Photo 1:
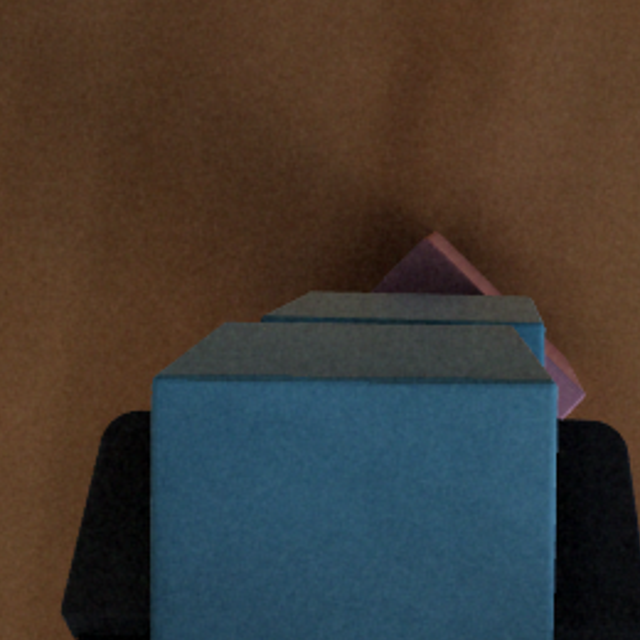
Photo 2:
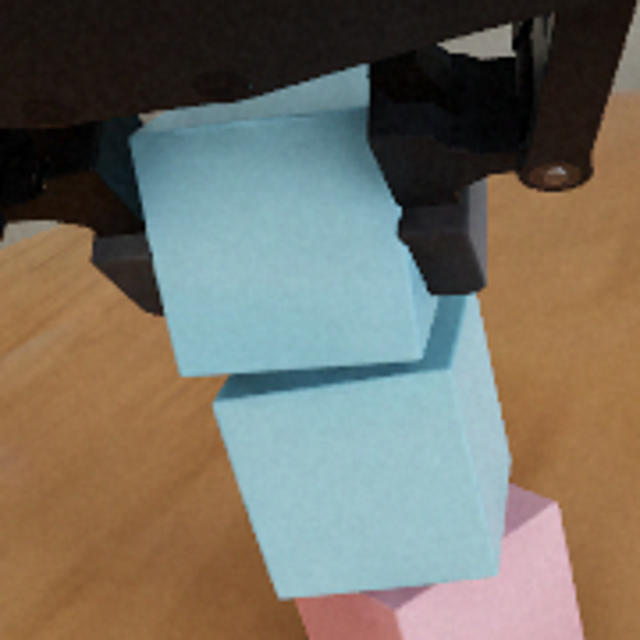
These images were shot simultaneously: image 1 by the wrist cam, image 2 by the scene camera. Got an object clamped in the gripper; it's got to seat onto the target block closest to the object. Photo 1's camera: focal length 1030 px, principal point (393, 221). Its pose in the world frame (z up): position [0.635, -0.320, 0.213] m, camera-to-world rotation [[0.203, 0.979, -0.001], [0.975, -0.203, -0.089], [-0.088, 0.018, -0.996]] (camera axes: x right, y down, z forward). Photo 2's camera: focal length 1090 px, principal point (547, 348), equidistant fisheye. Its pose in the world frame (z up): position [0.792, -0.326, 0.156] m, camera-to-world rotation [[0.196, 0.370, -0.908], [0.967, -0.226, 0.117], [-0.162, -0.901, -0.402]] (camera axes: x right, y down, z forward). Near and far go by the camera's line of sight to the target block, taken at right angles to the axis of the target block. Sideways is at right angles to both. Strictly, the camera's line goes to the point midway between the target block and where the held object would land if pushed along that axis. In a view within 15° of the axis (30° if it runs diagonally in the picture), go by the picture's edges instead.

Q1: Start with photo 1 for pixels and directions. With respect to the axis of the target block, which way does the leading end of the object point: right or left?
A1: left
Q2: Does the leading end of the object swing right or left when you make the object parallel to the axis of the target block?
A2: right
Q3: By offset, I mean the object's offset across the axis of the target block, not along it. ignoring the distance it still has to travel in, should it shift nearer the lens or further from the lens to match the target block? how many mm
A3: nearer the lens, 1.2 mm
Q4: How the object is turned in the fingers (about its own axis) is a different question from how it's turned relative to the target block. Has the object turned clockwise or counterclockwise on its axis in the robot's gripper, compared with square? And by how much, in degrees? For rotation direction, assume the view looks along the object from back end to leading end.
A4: counterclockwise, 1 degree
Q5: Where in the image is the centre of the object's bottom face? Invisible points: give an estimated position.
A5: (366, 467)
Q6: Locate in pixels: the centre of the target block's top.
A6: (398, 461)
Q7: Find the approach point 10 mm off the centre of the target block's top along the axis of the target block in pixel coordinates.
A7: (389, 487)
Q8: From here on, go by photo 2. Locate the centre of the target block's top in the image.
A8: (349, 333)
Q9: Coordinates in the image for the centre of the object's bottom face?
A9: (322, 319)
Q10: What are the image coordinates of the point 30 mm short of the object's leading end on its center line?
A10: (284, 91)
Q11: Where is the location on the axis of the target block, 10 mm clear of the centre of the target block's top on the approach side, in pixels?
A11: (331, 261)
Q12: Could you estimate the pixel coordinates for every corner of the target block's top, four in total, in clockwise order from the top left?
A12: (269, 307), (473, 275), (452, 367), (208, 402)
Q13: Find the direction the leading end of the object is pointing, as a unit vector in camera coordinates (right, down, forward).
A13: [0.09, 0.90, 0.42]
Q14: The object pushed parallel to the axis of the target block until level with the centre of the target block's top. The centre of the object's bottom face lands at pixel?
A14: (327, 337)
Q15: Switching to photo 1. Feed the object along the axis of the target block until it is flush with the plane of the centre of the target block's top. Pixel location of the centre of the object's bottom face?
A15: (369, 461)
